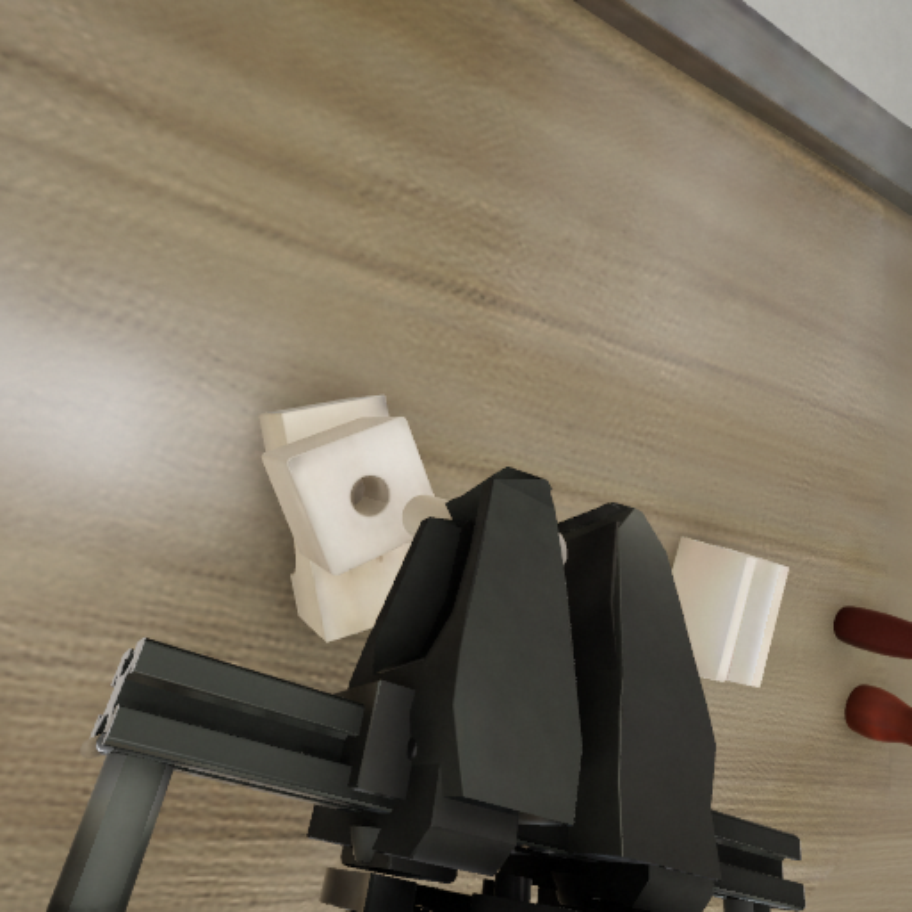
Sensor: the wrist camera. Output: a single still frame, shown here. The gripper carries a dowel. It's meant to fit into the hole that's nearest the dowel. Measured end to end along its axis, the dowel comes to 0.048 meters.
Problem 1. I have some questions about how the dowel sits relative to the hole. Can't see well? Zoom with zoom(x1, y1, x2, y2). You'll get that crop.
zoom(320, 410, 500, 590)
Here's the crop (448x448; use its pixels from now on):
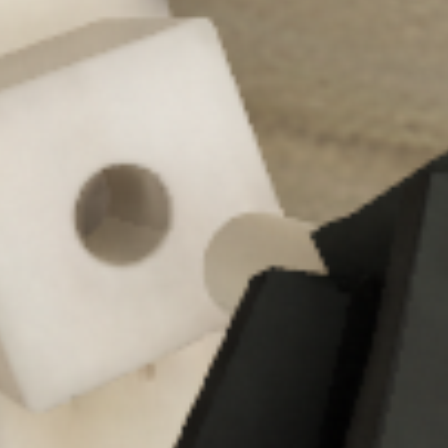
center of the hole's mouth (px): [124, 215]
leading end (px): [252, 265]
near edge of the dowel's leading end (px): [202, 251]
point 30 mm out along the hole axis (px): [256, 250]
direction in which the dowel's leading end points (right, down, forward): [-0.42, -0.05, 0.91]
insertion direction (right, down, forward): [-0.45, -0.04, 0.89]
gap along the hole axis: 19.8 mm
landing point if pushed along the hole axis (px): [166, 240]
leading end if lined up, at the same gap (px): [206, 237]
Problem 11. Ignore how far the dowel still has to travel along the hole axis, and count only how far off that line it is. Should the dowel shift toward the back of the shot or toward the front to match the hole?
Toward the front
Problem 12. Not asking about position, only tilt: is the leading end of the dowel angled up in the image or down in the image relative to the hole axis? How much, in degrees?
Can't tell exactly from this view: probably between 10.0° up and 20.0° down. A closer look or another angle would help.
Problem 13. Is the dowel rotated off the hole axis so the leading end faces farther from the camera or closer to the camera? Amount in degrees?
Can't tell exactly from this view: probably between 8.0° closer and 22.0° farther. I'd look again from closer, or from another side.
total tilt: 1.8°
